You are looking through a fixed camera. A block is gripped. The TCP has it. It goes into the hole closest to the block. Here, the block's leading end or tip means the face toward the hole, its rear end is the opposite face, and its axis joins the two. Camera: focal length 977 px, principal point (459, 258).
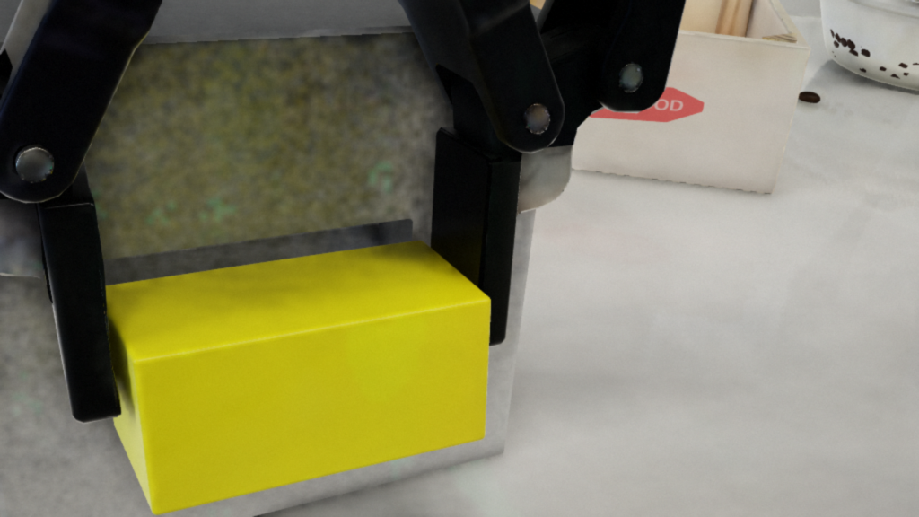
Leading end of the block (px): (274, 328)
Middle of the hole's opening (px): (263, 307)
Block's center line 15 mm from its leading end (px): (296, 367)
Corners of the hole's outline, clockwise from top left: (87, 260), (415, 217), (406, 345), (102, 403)
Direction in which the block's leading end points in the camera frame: [-0.42, -0.39, 0.82]
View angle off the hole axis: 34 deg
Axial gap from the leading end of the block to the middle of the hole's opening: 7.9 mm
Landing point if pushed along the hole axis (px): (262, 308)

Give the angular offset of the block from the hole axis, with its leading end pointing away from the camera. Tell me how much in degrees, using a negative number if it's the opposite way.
4

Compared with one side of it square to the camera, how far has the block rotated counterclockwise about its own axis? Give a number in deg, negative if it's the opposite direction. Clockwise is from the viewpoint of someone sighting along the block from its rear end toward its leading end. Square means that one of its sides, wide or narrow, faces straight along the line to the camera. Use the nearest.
-25

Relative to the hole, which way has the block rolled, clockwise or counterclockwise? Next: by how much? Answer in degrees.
0 deg

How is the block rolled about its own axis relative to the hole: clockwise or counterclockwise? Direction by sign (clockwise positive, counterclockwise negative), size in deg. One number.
0
